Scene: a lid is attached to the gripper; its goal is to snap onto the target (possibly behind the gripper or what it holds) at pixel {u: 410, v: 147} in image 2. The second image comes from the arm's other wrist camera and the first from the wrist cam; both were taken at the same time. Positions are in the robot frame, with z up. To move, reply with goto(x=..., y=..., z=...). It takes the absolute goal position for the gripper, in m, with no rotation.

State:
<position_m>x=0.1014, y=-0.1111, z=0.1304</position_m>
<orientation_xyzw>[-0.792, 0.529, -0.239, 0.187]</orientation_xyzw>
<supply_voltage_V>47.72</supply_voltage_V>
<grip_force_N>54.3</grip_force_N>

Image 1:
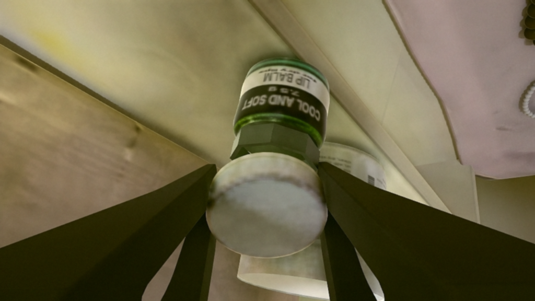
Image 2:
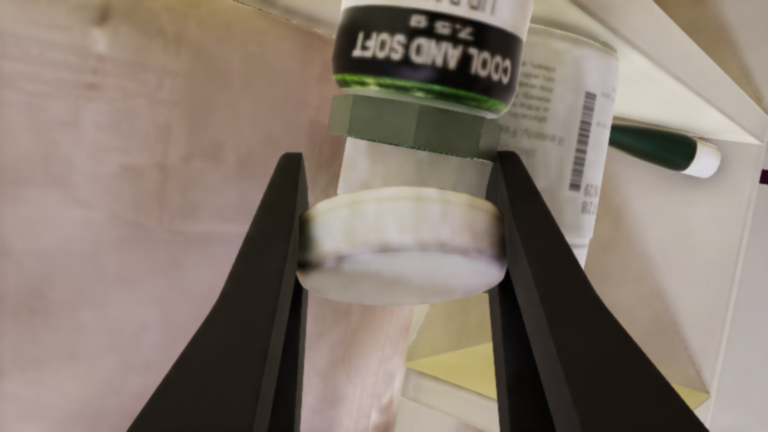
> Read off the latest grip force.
54.3 N

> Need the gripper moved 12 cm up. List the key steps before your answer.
Now at x=0.1014, y=-0.1111, z=0.1304
Move by x=0.0000, y=0.0000, z=0.1200
x: 0.1014 + 0.0000 = 0.1014
y: -0.1111 + 0.0000 = -0.1111
z: 0.1304 + 0.1200 = 0.2504
Answer: goto(x=0.1014, y=-0.1111, z=0.2504)
